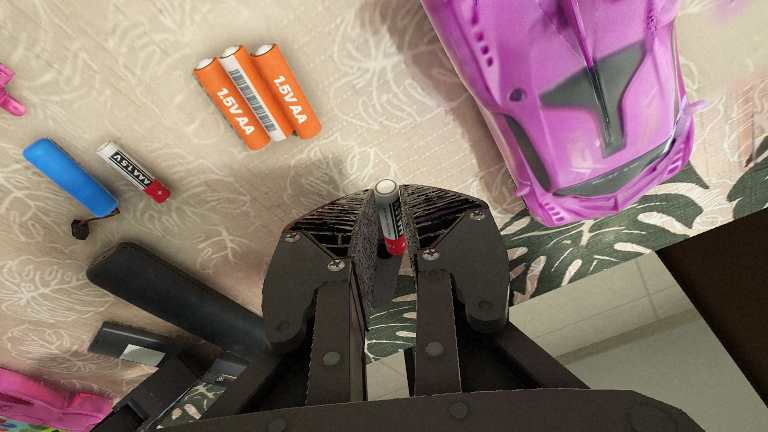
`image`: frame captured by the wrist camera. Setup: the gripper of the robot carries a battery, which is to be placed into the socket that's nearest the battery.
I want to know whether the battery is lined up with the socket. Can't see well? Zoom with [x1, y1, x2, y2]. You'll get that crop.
[350, 200, 460, 310]
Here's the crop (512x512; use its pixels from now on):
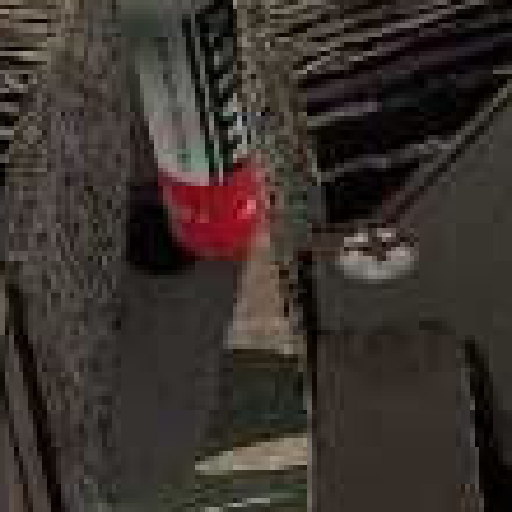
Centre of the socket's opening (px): [161, 226]
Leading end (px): [220, 223]
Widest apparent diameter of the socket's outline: 100 px
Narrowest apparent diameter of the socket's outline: 98 px
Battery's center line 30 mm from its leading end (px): [185, 41]
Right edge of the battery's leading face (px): [267, 219]
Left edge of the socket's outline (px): [111, 225]
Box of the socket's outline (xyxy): [111, 177, 210, 275]
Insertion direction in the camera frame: [-0.04, 0.20, 0.98]
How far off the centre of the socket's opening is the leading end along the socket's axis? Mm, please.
Hard to tell when looking along the axis: probably 19 to 43 mm. A side view would settle it.
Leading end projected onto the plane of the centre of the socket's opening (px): [204, 249]
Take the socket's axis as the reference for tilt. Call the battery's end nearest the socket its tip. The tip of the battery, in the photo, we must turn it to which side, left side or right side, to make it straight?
left
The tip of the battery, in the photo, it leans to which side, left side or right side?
right
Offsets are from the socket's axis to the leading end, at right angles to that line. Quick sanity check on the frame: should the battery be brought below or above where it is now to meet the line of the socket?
Above
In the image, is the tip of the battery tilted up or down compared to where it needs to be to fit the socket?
down
